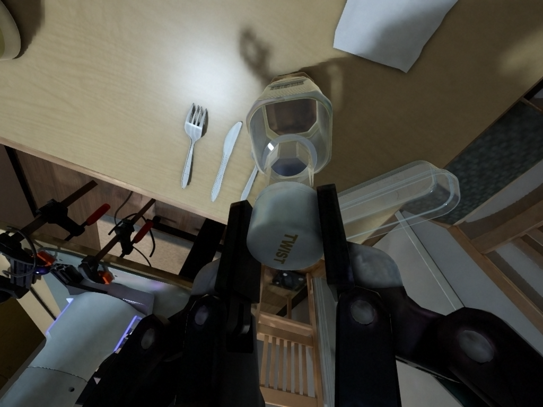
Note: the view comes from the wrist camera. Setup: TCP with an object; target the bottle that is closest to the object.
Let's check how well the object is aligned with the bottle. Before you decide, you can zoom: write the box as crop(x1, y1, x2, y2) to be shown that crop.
crop(190, 140, 350, 300)
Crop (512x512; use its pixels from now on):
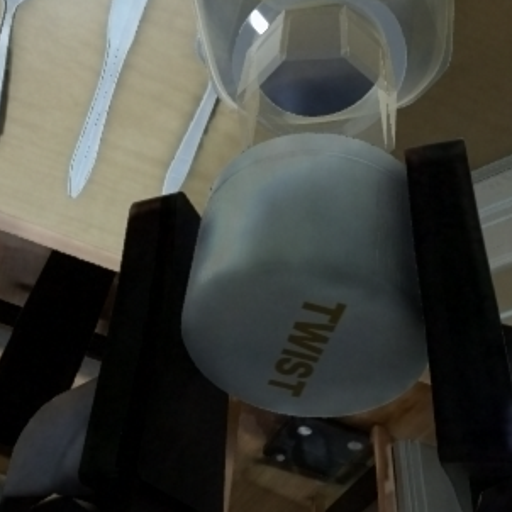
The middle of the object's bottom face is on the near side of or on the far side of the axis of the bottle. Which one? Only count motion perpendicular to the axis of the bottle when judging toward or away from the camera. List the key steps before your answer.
Leading end at [314, 226], bottle at [316, 124]
Gap along the axis ≈ 18.7 mm
Pushed straight on, it lands at [316, 154]
Its miss has a component of 30.6 px to the far side
Scale that way ≈ 5.31 px/mm
Offset = 30.6 / 5.31 = 5.8 mm
=> far side
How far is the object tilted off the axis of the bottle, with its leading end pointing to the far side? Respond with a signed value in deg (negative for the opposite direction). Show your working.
If it were straight, the object would be seen about 39° from end-on
It's seen about 42° from end-on
Its rear end leans 42 - 39 = 3° to the far side, so its leading end points to the near side
=> -3
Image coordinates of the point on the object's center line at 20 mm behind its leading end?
[302, 340]
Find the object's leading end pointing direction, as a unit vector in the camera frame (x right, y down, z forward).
[0.13, -0.64, 0.75]
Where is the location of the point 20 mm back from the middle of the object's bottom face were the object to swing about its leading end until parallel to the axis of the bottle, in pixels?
[312, 334]
